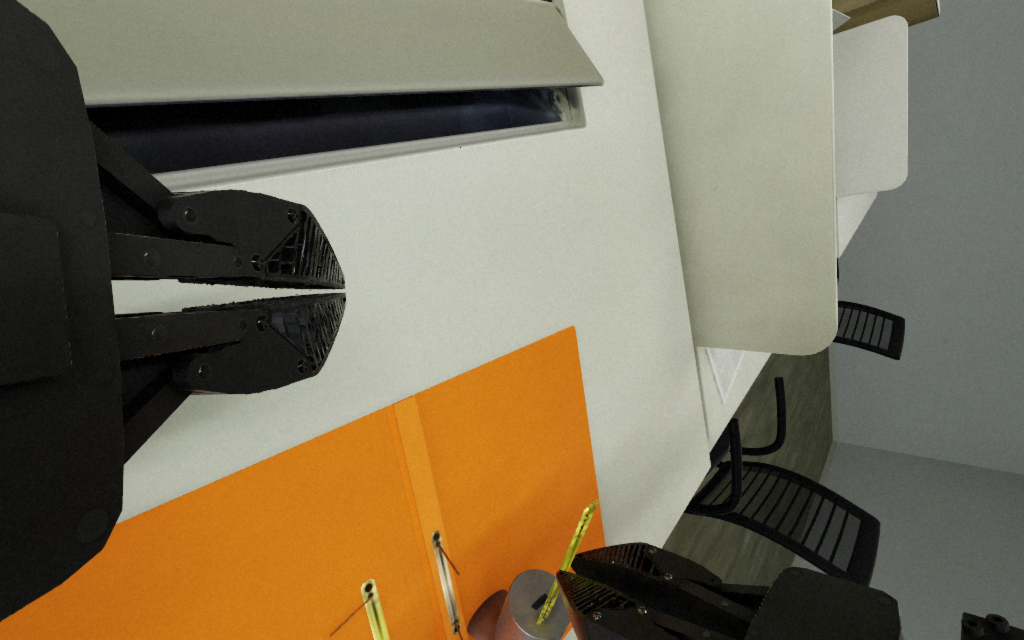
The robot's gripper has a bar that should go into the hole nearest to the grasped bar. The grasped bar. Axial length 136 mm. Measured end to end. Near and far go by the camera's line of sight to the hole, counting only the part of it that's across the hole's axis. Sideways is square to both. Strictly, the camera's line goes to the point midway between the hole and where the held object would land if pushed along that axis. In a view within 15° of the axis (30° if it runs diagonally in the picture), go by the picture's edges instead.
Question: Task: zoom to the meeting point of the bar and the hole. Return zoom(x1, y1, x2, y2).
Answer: zoom(480, 540, 580, 640)
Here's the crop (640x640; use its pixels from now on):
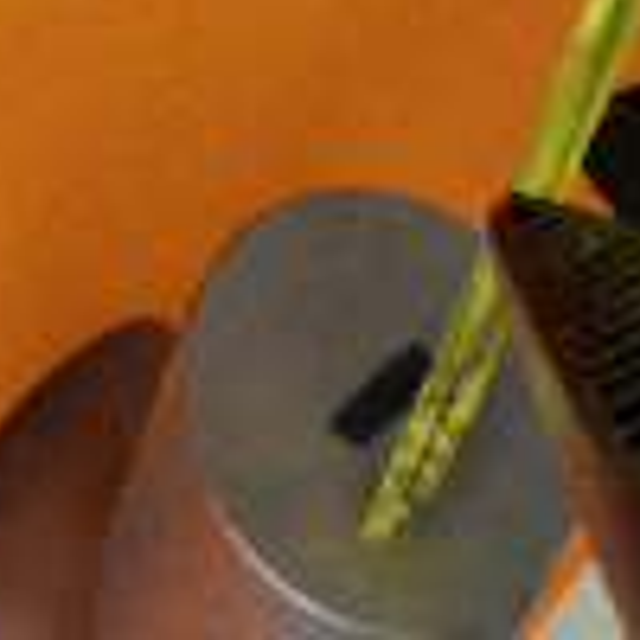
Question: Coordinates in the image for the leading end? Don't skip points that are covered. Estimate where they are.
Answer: (403,511)
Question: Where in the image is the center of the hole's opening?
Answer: (385,395)
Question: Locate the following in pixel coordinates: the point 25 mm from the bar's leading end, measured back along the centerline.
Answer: (451,398)
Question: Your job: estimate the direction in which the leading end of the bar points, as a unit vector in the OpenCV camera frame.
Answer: [-0.19, 0.85, 0.48]
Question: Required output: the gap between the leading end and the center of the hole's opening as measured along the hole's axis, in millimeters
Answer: 0.6
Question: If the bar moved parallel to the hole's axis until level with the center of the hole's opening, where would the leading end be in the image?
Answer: (401,513)
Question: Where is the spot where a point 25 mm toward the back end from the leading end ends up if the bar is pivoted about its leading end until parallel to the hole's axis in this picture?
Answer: (453,403)
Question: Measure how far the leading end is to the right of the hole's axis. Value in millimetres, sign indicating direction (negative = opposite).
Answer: 7.3
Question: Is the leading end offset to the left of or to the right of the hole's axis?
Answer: Right
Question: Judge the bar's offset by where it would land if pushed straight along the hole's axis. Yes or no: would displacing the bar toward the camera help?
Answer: No
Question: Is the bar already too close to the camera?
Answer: Yes
